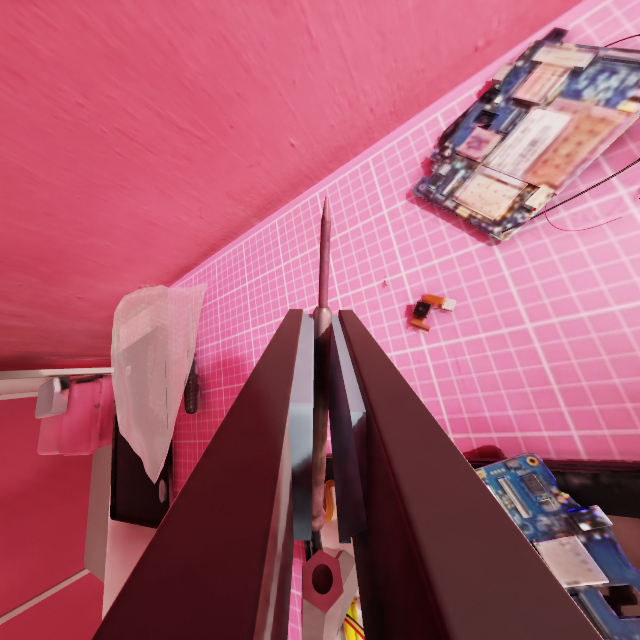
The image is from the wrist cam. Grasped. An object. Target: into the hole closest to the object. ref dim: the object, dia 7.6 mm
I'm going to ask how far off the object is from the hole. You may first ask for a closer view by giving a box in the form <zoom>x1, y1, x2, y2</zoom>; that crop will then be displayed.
<zoom>230, 440, 400, 610</zoom>
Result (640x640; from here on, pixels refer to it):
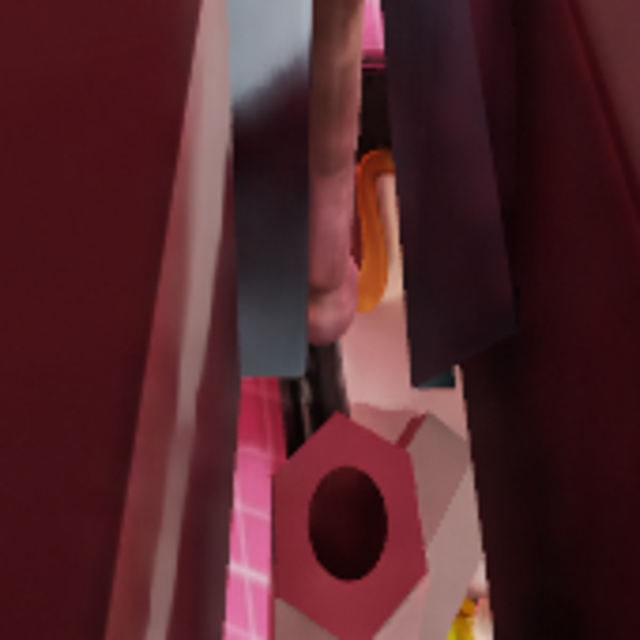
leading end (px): (319, 303)
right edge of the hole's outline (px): (387, 527)
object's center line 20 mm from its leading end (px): (325, 157)
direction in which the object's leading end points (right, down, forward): [-0.03, 0.95, 0.30]
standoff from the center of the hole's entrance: 28.9 mm
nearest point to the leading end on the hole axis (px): (361, 370)
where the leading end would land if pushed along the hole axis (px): (311, 455)
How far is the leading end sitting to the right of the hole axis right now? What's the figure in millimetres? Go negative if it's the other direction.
-4.5
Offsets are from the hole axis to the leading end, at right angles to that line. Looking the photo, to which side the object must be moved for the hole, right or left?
Right
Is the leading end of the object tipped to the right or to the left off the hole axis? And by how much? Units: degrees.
0.9° right
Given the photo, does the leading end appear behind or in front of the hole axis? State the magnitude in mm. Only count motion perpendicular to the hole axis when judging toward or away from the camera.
4.7 mm behind
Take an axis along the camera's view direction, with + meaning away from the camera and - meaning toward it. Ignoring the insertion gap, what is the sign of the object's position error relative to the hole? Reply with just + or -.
+
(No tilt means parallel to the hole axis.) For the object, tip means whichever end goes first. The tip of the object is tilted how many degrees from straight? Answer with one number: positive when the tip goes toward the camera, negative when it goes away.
+4.2°
